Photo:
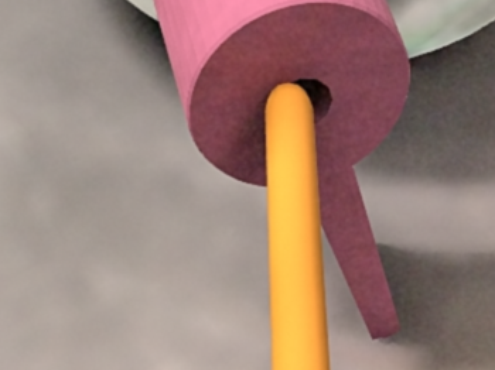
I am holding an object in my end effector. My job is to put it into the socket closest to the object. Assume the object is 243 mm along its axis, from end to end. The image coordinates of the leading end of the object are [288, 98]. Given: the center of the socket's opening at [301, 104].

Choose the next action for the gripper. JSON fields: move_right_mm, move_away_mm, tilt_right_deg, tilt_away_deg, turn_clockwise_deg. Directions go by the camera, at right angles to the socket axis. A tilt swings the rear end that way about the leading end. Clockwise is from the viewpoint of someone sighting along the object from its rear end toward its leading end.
{"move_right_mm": 1.4, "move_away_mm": 3.5, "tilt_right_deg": 11, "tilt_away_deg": 5, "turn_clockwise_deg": 0}
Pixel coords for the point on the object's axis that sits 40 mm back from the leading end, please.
[299, 340]
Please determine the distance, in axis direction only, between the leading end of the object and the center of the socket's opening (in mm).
2 mm
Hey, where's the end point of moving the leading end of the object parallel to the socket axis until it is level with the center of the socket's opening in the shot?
[285, 89]
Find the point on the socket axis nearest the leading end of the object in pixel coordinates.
[304, 113]
